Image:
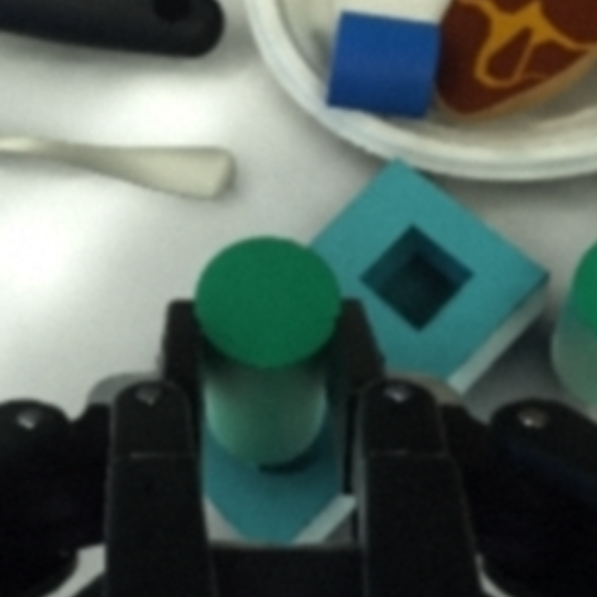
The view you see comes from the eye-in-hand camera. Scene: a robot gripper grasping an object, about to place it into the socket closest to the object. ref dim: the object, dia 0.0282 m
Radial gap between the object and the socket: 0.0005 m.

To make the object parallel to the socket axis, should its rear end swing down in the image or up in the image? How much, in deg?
Down, 10 degrees
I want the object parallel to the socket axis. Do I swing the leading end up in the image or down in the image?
Up
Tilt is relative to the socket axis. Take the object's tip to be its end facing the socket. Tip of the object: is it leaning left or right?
Left.
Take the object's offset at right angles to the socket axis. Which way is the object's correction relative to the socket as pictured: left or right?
Right
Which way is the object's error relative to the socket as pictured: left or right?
Left
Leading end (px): [264, 408]
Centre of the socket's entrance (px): [280, 414]
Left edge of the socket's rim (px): [224, 417]
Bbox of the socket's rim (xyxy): [224, 356, 339, 474]
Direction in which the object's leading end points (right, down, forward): [0.07, 0.56, 0.83]
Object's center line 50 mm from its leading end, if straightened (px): [214, 360]
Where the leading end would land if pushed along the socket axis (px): [269, 413]
